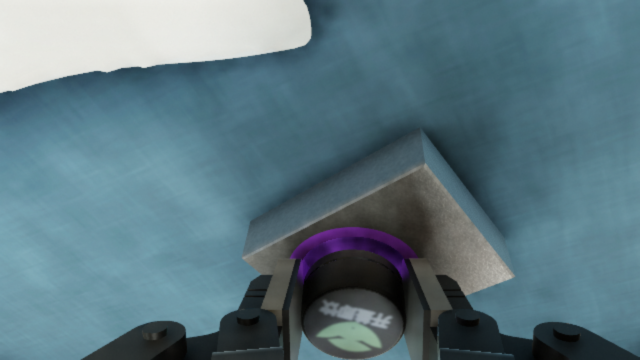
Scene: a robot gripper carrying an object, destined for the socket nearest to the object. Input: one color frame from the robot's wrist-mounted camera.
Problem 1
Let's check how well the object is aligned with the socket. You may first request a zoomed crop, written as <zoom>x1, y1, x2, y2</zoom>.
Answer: <zoom>260, 140, 460, 340</zoom>
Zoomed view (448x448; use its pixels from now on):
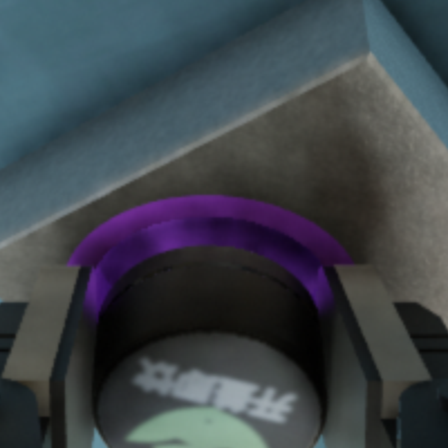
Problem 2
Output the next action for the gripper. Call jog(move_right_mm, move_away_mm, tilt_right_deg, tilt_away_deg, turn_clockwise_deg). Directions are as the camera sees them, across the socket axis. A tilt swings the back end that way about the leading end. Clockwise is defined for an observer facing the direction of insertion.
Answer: jog(0.2, 0.0, -1, 9, 0)
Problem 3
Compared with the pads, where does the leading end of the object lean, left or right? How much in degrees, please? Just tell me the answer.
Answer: right, 1 degree
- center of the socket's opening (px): (210, 302)
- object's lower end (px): (208, 331)
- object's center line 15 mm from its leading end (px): (208, 415)
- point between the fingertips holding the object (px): (207, 354)
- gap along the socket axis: 5.1 mm
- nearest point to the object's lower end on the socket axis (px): (210, 331)
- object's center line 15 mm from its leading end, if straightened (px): (206, 427)
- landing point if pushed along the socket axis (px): (209, 302)
